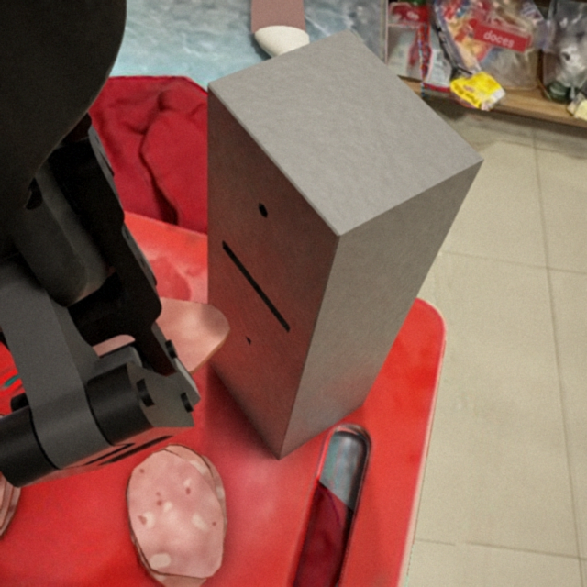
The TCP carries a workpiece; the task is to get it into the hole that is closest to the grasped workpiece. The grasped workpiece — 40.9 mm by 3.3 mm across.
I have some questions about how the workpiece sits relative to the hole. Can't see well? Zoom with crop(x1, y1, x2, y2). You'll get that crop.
crop(170, 120, 390, 340)
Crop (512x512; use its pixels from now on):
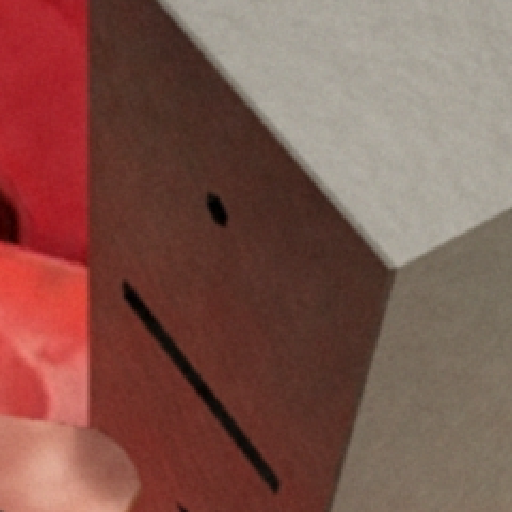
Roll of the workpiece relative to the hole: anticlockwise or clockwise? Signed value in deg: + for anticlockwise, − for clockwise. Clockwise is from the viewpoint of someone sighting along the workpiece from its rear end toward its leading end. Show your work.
Across its leading end, its midline runs from (129, 451) to (129, 466)
Matched to the hole, that would run from (130, 453) to (128, 463)
So it's rolled about 19° anticlockwise
Answer: +19
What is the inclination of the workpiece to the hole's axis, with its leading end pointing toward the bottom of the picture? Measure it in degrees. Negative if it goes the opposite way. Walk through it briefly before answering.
Leading end at (129, 458)
10 mm back along its center line: (66, 479)
If it were straight, that would be at (71, 490)
The difference has a component of 12.1 px toward the top of the picture
At about 6.84 px/mm, that's 12.1 / 6.84 = 1.8 mm
Its rear end leans asin(1.8 / 10) = 10° that way, so its leading end points toward the bottom of the picture
Answer: +10
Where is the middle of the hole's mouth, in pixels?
(198, 383)
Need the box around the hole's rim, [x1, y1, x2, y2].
[122, 282, 279, 489]
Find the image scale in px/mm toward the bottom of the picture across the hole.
6.6
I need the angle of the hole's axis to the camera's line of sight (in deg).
70
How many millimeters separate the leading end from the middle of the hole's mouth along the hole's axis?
15.1 mm
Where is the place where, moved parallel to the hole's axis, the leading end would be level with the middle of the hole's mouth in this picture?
(213, 413)
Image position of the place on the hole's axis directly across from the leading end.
(113, 428)
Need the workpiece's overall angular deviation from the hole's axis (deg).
10
